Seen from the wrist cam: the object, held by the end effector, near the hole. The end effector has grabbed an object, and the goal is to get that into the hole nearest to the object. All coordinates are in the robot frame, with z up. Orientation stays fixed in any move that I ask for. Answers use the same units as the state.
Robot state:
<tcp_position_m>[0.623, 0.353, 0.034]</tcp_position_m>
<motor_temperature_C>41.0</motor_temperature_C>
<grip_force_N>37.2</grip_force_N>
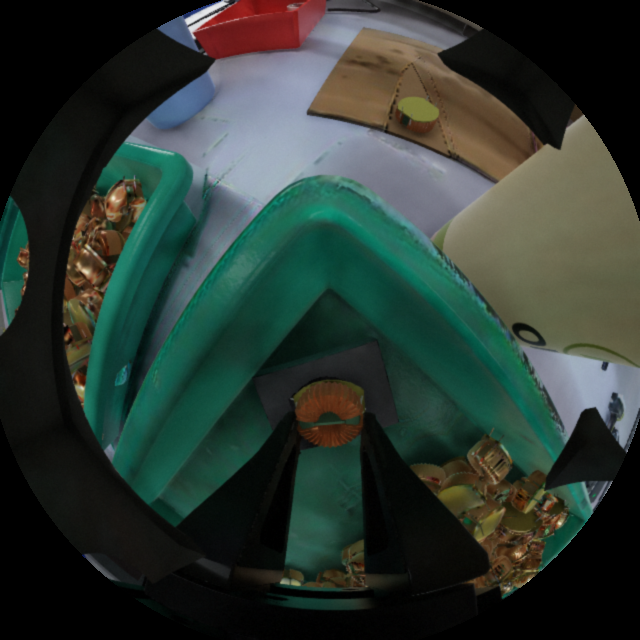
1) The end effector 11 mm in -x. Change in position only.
[-0.011, 0.000, 0.000]
